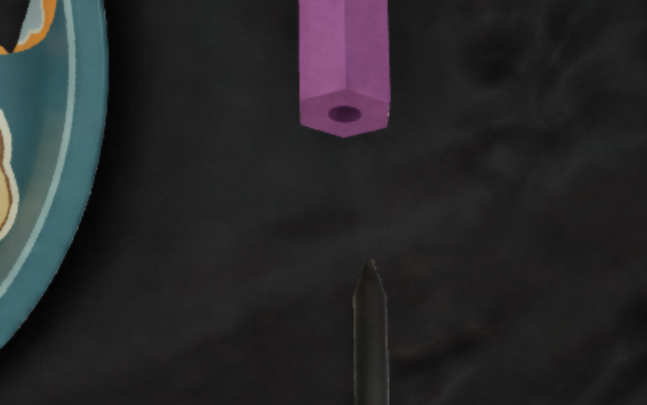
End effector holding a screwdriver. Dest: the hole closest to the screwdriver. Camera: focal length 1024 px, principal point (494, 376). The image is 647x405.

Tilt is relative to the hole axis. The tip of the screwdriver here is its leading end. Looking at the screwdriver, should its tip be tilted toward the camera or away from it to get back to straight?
toward

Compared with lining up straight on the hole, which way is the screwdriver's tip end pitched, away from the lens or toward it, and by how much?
Away from the lens, 10.6°

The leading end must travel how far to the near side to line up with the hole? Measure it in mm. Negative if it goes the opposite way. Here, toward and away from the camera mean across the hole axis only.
-9.9

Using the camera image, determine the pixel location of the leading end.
(369, 261)

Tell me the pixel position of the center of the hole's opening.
(344, 114)

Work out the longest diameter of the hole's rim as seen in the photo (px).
34 px

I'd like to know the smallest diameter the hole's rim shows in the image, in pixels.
17 px

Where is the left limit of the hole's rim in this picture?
(327, 114)

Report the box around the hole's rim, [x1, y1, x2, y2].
[327, 105, 361, 122]

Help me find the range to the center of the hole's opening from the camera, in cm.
19.6 cm

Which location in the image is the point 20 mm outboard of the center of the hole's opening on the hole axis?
(346, 215)

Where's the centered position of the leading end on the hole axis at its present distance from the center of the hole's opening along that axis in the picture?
(347, 281)

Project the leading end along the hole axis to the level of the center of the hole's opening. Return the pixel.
(365, 86)
